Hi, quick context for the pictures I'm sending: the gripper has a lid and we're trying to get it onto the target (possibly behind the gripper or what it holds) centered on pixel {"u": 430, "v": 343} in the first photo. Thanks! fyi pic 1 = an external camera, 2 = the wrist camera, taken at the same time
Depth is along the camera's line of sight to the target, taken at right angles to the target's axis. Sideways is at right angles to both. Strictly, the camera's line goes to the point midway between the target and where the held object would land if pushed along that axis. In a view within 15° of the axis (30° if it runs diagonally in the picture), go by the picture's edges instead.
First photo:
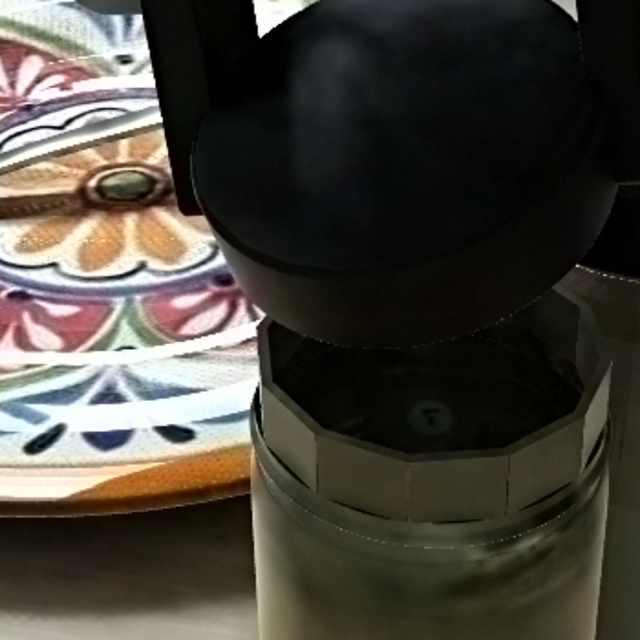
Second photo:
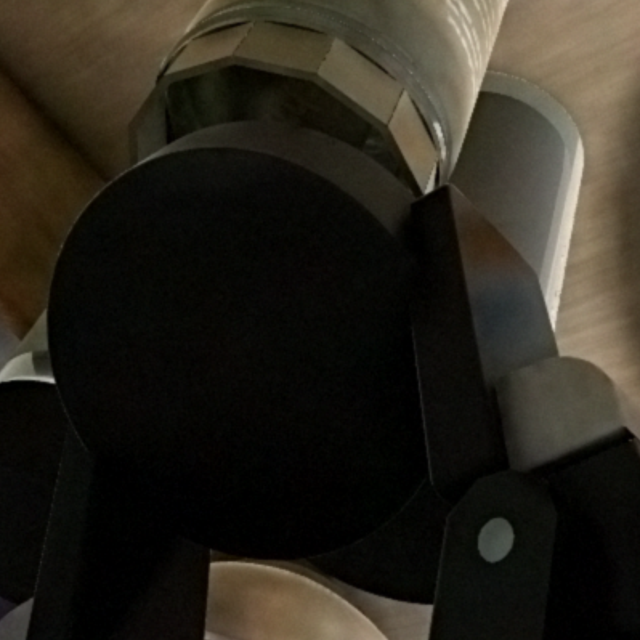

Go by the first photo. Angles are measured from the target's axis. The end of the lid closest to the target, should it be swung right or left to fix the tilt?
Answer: It should be swung left.
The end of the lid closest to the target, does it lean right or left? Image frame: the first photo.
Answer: It leans right.
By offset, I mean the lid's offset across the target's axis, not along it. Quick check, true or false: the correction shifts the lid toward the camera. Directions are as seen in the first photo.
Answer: True
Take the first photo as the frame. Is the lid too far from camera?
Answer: Yes
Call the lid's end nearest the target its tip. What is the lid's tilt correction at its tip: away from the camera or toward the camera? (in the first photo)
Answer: The tip needs 15.9° toward the camera.
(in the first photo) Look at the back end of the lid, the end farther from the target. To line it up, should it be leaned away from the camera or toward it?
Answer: Away
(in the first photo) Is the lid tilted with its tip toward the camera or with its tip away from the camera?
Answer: It's tilted 15.9° with its tip away from the camera.
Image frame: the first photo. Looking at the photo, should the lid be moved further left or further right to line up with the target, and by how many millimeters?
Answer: Further right, 2 mm
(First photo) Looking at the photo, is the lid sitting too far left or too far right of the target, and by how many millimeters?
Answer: Too far left, 2 mm
